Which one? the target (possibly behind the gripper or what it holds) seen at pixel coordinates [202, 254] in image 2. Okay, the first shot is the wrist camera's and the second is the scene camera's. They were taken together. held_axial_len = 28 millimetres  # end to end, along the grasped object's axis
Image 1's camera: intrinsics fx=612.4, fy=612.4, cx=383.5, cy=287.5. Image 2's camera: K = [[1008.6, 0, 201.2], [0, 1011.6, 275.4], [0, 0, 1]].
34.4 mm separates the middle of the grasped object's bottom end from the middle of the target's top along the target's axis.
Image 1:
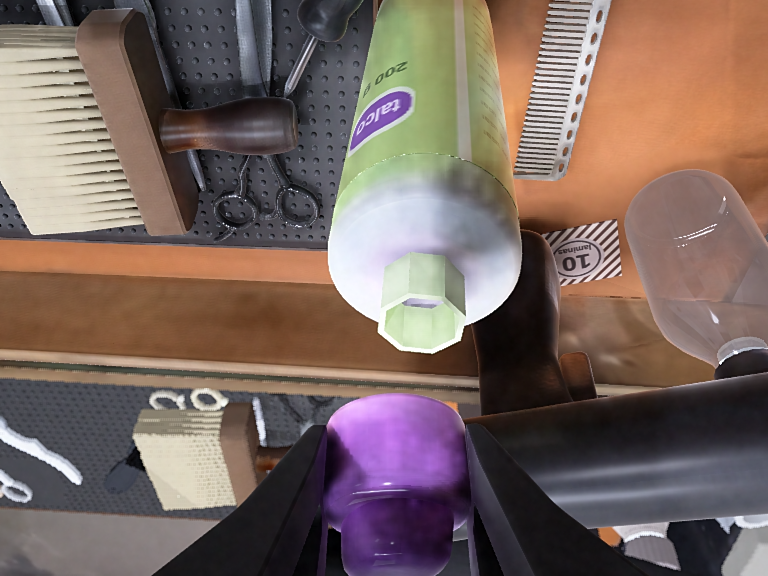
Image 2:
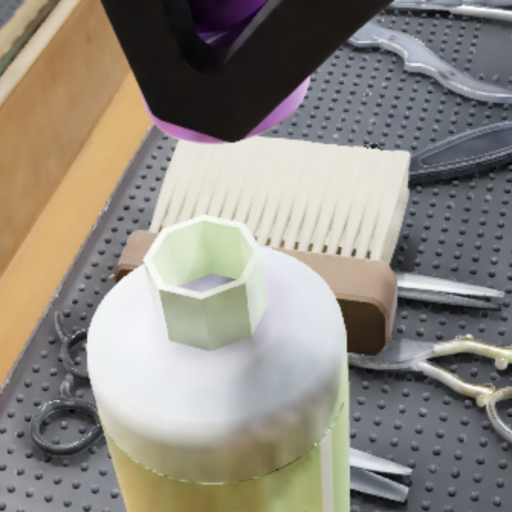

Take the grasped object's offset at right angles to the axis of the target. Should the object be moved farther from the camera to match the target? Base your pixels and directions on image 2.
No
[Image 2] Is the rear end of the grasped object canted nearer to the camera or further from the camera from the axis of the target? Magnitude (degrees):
2.8° nearer
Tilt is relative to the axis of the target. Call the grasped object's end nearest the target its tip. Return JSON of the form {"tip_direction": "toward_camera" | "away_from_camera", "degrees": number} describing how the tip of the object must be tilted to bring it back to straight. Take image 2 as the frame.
{"tip_direction": "toward_camera", "degrees": 2.8}
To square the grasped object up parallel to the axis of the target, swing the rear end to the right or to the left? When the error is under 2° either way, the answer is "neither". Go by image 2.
Right
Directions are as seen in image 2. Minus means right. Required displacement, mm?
8 mm
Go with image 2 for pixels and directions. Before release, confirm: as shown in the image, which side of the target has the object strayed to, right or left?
Right
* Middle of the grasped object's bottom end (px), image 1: (395, 427)
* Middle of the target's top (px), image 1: (421, 324)
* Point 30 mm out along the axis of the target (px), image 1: (417, 429)
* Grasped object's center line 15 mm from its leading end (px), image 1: (397, 501)
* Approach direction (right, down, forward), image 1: [0.07, -0.69, 0.72]
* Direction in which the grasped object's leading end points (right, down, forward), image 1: [-0.01, -0.74, 0.67]
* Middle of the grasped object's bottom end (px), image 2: (227, 91)
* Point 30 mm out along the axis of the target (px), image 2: (183, 124)
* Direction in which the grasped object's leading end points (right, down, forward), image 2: [0.20, 0.66, 0.73]
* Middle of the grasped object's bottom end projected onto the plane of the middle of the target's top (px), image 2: (244, 243)
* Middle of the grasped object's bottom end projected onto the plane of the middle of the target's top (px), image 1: (403, 304)
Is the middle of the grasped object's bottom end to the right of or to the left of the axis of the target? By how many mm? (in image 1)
4 mm left
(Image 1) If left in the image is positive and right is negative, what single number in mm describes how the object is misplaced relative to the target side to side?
+4 mm
